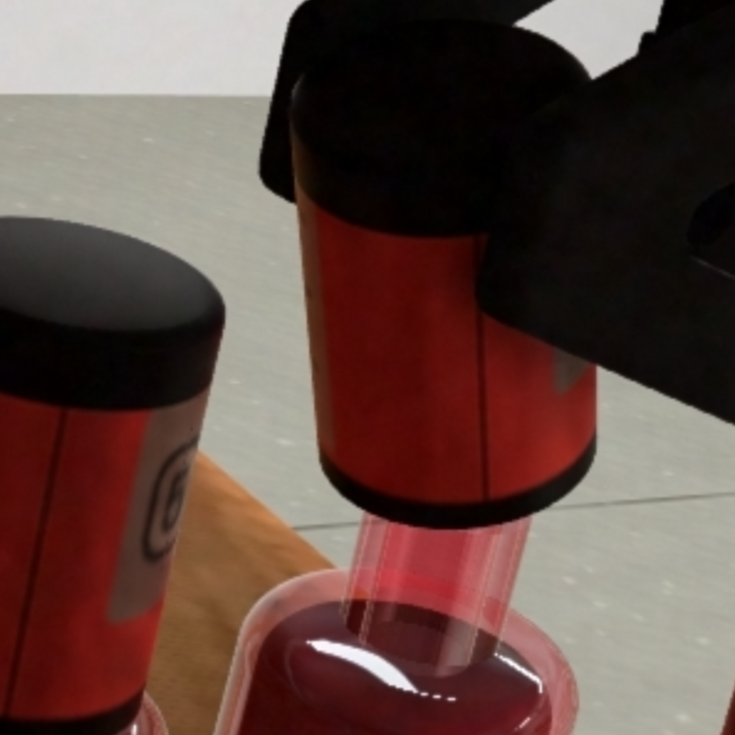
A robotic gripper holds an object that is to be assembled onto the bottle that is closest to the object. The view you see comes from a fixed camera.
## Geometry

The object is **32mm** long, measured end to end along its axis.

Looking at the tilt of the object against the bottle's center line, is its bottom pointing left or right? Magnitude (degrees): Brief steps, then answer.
Bottom at (457, 442)
30 mm back along its center line: (442, 110)
If it were straight, that would be at (546, 77)
The difference has a component of 91.8 px left
At about 13.74 px/mm, that's 91.8 / 13.74 = 6.7 mm
Its rear end leans asin(6.7 / 30) = 13° that way, so its bottom points right
Final answer: right, 13°
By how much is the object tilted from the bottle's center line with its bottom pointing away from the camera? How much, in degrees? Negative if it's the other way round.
+16
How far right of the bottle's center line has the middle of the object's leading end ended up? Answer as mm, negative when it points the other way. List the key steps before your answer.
Bottom at (457, 442), bottle at (451, 496)
Gap along the axis ≈ 4.5 mm
Pushed straight on, it lands at (444, 494)
Its miss has a component of 7.8 px left
Scale that way ≈ 12.84 px/mm
Offset = 7.8 / 12.84 = 0.6 mm
Final answer: -0.6
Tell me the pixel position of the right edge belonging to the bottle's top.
(533, 516)
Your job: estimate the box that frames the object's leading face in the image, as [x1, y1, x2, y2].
[318, 360, 597, 529]
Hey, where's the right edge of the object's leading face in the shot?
(596, 451)
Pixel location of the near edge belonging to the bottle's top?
(443, 529)
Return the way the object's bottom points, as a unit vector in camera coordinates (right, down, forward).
[0.08, 0.79, 0.60]
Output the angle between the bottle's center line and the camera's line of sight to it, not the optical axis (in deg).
67°
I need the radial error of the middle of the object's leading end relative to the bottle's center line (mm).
0.6 mm
